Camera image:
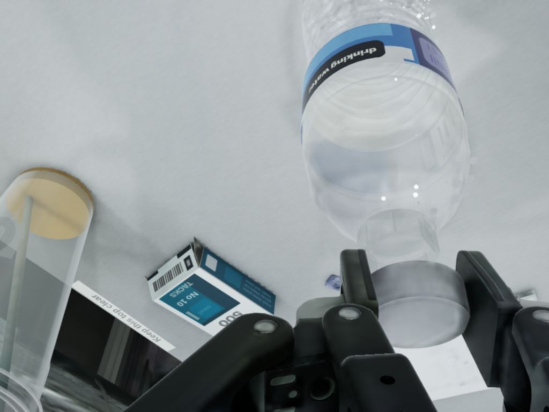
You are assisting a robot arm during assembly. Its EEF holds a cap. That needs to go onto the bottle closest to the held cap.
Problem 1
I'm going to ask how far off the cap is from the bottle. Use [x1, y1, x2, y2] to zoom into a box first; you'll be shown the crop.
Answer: [320, 140, 520, 340]
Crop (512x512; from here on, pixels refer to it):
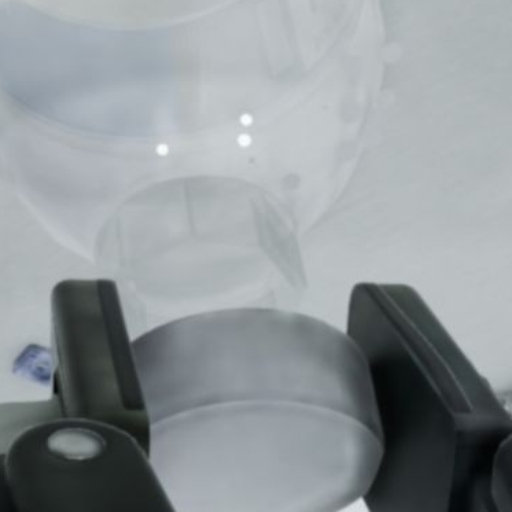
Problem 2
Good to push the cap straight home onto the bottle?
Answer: No. Swing the cap's tail end 6.8° to the near side, pivoting on its leading end. Shift the cap 2.0 mm left. Then slide it straight on.
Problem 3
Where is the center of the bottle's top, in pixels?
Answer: [203, 302]
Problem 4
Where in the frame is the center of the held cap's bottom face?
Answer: [232, 379]
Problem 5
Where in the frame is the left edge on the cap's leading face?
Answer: [102, 393]
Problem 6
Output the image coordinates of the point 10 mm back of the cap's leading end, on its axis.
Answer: [243, 457]
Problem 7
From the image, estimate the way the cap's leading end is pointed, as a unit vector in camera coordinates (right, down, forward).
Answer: [0.04, -0.75, 0.65]
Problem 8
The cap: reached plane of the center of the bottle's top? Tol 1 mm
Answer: No
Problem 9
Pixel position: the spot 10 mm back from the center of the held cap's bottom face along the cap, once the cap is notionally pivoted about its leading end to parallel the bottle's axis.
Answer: [244, 451]
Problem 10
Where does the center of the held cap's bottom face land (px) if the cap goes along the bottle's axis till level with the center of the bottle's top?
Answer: [220, 303]
